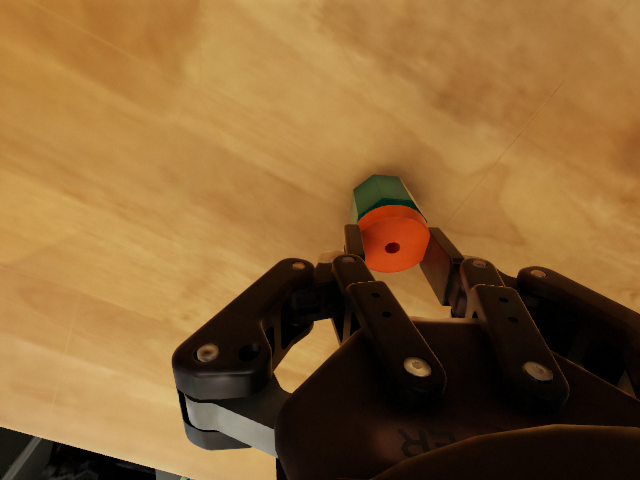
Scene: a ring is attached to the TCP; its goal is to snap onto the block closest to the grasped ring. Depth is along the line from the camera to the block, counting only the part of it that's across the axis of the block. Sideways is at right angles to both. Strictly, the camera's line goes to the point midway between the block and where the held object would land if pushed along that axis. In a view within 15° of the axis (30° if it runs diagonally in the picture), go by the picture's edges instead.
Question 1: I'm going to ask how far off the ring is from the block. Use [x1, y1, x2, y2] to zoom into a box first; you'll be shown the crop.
[340, 160, 470, 290]
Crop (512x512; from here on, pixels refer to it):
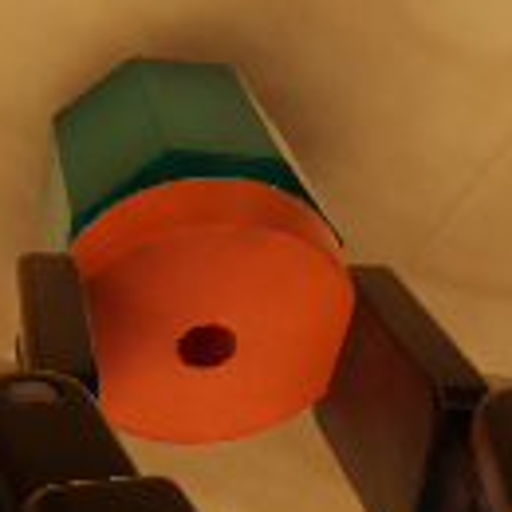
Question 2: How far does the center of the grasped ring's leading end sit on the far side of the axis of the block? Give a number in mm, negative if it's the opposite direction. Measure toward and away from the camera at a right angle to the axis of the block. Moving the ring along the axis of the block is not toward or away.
-4.7
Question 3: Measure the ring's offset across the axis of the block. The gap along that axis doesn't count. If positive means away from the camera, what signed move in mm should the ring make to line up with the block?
+4.7 mm
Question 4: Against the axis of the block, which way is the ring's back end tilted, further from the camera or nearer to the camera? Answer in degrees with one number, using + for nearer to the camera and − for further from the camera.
-11
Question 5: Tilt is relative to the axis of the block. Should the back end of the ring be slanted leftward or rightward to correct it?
It should be slanted rightward.
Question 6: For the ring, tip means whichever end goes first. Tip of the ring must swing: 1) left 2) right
1
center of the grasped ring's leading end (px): (195, 291)
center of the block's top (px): (196, 281)
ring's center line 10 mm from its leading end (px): (206, 344)
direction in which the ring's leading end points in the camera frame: [0.02, -0.66, 0.75]
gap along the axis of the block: 10.4 mm
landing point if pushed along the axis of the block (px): (182, 254)
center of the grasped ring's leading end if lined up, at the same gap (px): (210, 320)
